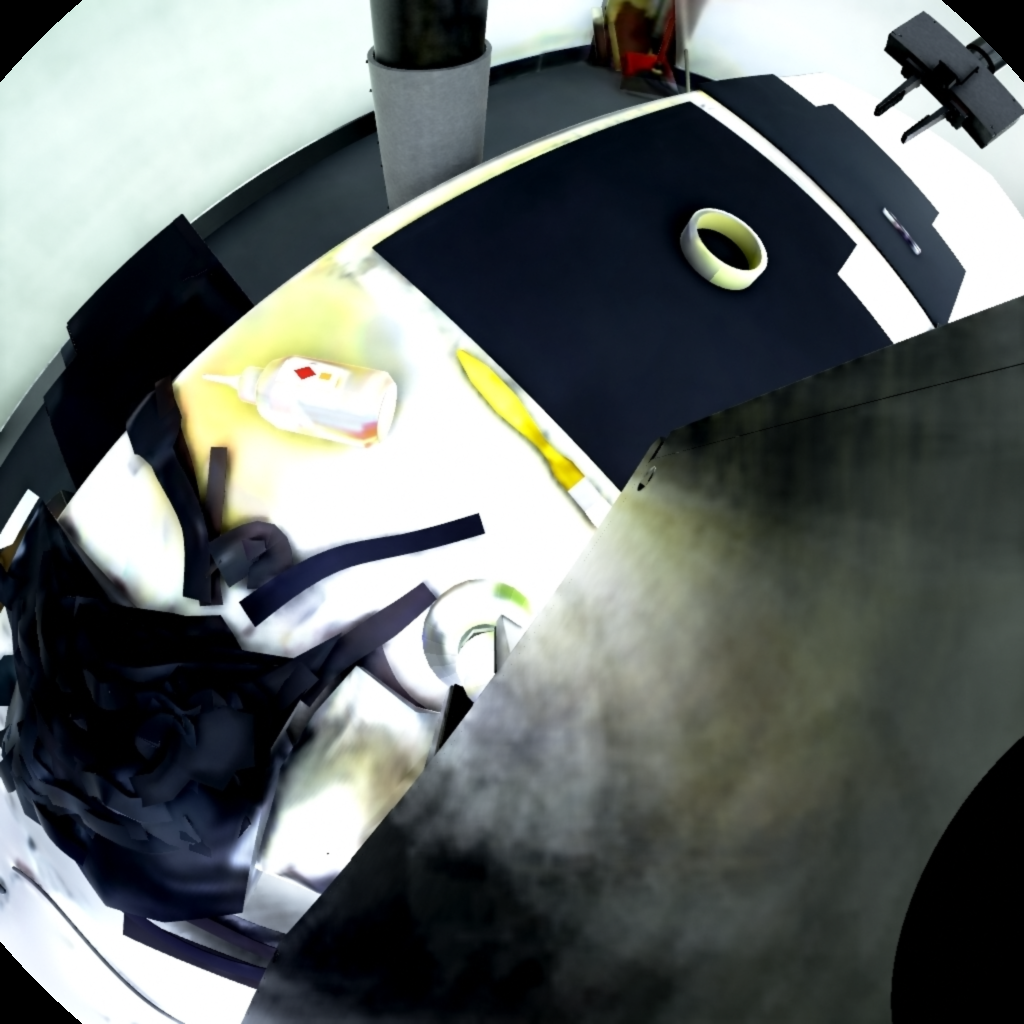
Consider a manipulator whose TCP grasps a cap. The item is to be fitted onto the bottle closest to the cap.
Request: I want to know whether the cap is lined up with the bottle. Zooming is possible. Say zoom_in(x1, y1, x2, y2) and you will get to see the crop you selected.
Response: zoom_in(440, 610, 550, 720)
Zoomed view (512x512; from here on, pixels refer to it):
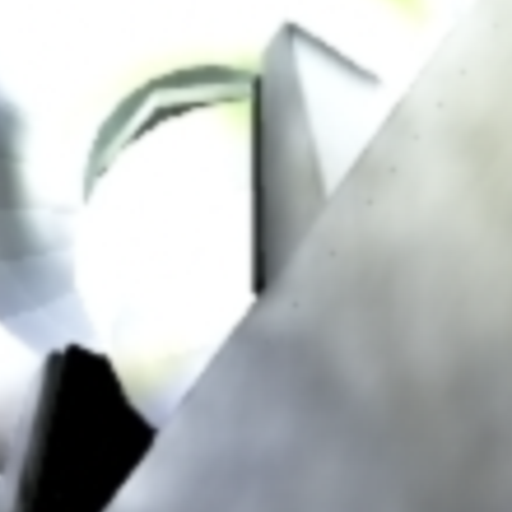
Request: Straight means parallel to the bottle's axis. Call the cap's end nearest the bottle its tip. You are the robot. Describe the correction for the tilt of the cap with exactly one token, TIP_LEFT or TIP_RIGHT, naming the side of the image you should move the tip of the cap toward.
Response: TIP_RIGHT
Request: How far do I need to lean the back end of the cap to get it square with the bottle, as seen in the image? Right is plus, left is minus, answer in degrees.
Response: -11°
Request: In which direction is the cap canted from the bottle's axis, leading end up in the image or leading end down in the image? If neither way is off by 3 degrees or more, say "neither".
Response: Up
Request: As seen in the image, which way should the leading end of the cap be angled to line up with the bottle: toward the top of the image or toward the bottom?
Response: bottom
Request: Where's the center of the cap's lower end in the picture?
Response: [226, 228]
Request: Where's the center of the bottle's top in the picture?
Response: [217, 212]
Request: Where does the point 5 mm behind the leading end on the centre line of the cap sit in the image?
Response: [240, 256]
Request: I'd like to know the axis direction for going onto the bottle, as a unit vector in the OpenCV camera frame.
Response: [-0.10, 0.14, 0.98]
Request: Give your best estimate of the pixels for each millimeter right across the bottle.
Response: 10.5
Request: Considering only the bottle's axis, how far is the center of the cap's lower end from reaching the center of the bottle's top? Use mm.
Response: Can't tell exactly when looking along the axis: probably 4 to 25 mm. A look from the side would help.
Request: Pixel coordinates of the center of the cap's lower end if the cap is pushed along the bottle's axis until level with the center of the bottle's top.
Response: [220, 208]
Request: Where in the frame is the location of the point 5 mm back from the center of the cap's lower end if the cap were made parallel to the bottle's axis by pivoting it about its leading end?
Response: [229, 238]
